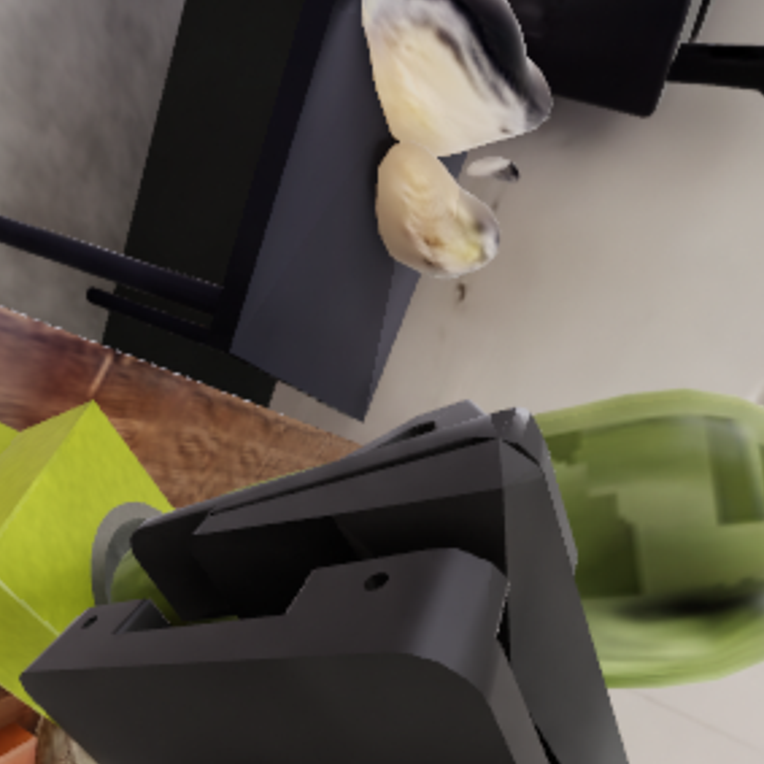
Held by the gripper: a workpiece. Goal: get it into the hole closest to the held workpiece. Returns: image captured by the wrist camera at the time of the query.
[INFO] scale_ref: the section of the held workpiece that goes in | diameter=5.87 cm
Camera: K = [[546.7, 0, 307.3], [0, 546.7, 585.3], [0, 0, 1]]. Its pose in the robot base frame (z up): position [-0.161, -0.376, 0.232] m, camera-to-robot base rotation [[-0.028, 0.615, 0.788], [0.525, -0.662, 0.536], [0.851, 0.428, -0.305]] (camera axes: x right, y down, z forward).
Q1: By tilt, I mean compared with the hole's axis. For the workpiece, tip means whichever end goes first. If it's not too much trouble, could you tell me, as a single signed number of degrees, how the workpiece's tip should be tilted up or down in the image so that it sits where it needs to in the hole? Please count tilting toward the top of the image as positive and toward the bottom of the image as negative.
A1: -5°

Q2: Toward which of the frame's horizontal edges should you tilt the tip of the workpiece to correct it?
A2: Toward the bottom edge

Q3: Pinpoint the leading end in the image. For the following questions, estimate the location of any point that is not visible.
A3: (161, 598)

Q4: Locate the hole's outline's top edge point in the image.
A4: (138, 517)

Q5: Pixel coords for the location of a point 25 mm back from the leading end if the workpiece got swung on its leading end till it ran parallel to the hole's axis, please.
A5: (218, 583)

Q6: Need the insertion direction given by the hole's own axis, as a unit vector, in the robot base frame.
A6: [0.43, -0.46, -0.78]

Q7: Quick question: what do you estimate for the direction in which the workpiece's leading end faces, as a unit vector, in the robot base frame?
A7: [0.54, -0.17, -0.83]

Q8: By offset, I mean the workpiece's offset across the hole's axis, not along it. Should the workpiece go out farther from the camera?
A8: Yes

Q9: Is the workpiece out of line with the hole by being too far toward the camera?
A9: Yes

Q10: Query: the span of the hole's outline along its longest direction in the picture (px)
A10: 159

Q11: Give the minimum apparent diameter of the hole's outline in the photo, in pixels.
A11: 93

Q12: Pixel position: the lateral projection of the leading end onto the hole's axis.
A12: (178, 589)

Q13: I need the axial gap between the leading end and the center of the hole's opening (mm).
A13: 8

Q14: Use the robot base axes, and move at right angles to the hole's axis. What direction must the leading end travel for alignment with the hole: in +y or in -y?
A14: +y

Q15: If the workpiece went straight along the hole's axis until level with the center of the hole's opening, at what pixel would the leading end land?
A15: (142, 603)

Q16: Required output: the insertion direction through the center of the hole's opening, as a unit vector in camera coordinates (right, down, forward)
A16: [-0.92, 0.23, 0.33]

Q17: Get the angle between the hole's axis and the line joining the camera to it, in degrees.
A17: 56

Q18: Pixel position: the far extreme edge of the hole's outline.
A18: (199, 584)

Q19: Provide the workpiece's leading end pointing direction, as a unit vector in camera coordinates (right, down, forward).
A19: [-0.81, 0.09, 0.58]

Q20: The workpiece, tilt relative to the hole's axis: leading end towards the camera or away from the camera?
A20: Away

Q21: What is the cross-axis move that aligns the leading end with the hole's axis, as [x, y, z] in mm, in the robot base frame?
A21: [7.4, 10.5, -2.1]

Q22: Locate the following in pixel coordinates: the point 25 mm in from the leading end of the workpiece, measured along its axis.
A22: (207, 593)

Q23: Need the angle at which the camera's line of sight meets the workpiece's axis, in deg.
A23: 39
